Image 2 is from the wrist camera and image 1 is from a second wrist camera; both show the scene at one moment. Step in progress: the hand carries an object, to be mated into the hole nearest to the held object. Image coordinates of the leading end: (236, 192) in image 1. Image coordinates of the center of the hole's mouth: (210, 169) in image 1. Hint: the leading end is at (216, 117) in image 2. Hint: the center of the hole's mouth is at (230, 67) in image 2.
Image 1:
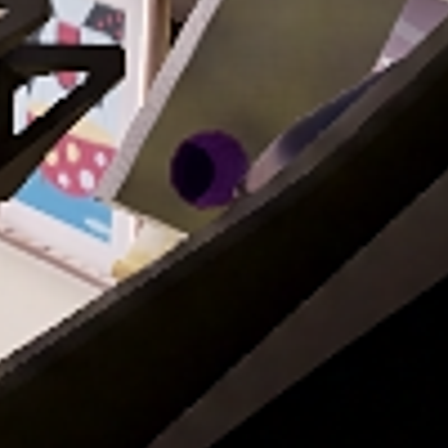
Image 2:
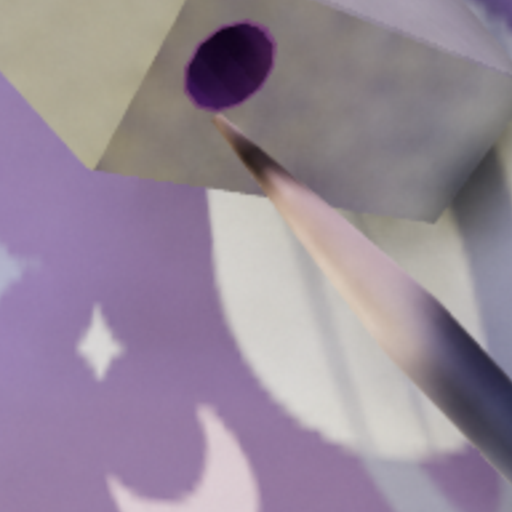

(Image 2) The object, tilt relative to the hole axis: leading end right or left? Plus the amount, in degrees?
Left, 2 deg

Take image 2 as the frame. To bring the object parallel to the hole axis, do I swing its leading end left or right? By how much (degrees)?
Right, 2 deg

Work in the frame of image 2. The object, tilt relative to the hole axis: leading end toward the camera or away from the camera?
Toward

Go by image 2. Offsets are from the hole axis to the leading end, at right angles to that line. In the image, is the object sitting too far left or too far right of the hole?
Left
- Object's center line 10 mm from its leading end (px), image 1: (268, 175)
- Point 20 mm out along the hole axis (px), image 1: (240, 166)
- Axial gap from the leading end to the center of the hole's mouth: 2 mm
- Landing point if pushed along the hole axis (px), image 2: (200, 99)
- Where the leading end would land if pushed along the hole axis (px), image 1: (233, 192)
